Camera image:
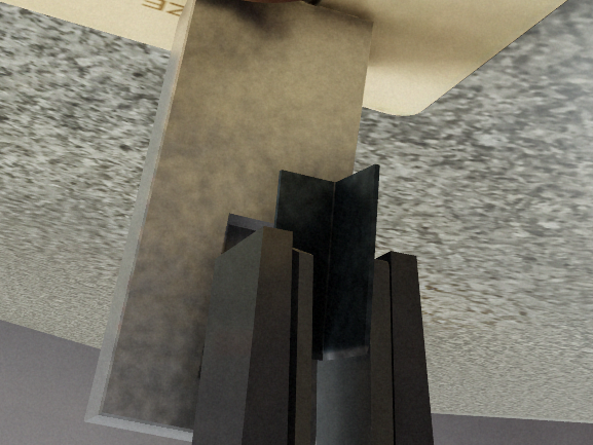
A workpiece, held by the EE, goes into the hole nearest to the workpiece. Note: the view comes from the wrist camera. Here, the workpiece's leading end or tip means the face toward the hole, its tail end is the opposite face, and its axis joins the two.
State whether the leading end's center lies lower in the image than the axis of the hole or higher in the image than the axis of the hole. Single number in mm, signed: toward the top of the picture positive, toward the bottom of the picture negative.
-0.4
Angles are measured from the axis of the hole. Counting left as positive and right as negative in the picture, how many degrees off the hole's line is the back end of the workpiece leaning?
-9°
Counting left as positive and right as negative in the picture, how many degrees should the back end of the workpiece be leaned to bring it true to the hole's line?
9°
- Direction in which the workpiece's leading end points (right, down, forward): [-0.44, 0.32, 0.84]
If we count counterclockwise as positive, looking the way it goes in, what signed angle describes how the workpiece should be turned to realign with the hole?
-4°
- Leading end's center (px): (301, 263)
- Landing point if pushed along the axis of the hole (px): (240, 302)
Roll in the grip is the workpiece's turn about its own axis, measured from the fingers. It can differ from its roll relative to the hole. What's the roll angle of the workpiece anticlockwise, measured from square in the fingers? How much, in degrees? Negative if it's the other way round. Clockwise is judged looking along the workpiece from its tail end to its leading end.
-1
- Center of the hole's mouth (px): (249, 300)
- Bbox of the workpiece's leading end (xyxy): [261, 170, 337, 361]
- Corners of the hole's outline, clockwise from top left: (229, 212), (297, 229), (271, 393), (197, 378)
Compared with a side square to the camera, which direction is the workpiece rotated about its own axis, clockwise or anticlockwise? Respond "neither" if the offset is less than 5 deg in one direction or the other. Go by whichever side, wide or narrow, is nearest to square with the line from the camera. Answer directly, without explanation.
Clockwise
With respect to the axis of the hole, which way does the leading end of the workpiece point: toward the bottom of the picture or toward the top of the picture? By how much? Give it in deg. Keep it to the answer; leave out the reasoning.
Up, 1 deg
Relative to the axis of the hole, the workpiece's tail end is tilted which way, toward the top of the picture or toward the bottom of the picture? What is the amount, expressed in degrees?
Down, 1 deg
